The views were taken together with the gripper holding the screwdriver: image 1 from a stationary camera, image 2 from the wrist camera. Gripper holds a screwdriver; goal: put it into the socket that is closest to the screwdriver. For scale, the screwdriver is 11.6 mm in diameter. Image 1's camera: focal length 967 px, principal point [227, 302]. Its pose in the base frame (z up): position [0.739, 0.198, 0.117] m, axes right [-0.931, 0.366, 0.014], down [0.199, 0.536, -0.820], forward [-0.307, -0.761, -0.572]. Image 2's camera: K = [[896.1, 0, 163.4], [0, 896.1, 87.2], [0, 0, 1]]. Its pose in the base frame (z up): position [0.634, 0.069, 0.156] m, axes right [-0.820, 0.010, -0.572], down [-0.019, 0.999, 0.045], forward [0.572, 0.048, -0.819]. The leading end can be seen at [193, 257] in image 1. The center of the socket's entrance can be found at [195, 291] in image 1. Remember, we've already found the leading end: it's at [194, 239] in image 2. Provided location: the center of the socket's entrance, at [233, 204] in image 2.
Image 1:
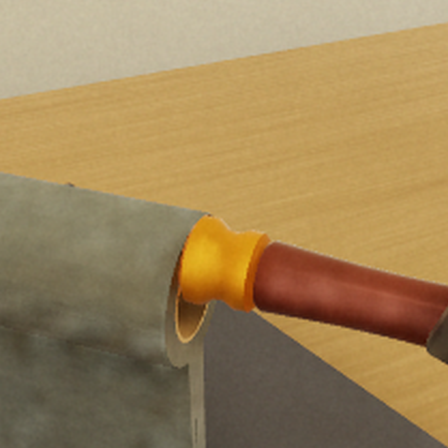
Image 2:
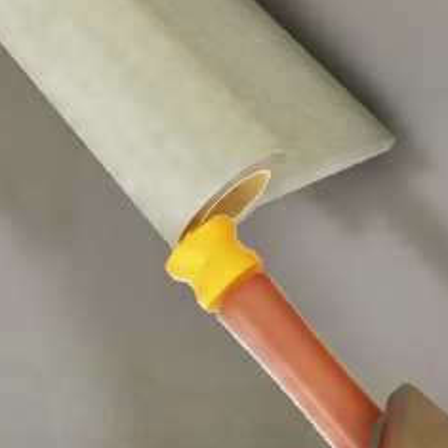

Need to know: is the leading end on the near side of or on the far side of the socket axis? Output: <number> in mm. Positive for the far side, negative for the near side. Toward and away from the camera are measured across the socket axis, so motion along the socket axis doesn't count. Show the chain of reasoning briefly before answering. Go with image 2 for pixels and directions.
Image 2: leading end at [194, 239], socket at [233, 204]
Image 1: leading end at [193, 257], socket at [195, 291]
Let g be the gap along the axis, d the offset away from image 2's camera, and s the offset to the right in image 2
s ≈ -7.6 mm
In image 2 it looks 0.0 mm out along the axis: 0.97 g + 0.26 d + 0.01 s = 0.0
In image 1 it looks -4.3 mm across the axis (down is positive): 0.99 d - 0.1 s = -4.3
Solving: g = 1.4 mm, d = -5.1 mm
Answer: -5.1
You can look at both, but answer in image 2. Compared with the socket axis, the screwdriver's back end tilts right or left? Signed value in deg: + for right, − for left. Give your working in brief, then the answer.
Leading end at [194, 239]
30 mm back along its center line: [342, 411]
If it were straight, that would be at [341, 412]
The difference has a component of 1.4 px right
At about 7.73 px/mm, that's 1.4 / 7.73 = 0.2 mm
Its back end leans asin(0.2 / 30) = 0° that way
Answer: 0
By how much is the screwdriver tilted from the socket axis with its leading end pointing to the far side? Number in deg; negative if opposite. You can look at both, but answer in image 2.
-2
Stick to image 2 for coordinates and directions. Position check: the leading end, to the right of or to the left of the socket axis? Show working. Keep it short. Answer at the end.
Leading end at [194, 239], socket at [233, 204]
Gap along the axis ≈ 1.4 mm
Pushed straight in, it lands at [188, 232]
Its miss has a component of 52.4 px left
Scale that way ≈ 6.85 px/mm
Offset = 52.4 / 6.85 = 7.6 mm
Answer: Left
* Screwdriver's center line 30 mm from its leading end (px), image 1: [420, 312]
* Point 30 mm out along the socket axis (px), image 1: [408, 338]
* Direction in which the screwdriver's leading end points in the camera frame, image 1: [-0.93, -0.23, 0.27]
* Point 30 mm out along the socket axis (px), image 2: [377, 365]
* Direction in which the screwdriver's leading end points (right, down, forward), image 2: [-0.63, -0.68, 0.37]
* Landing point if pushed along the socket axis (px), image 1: [183, 255]
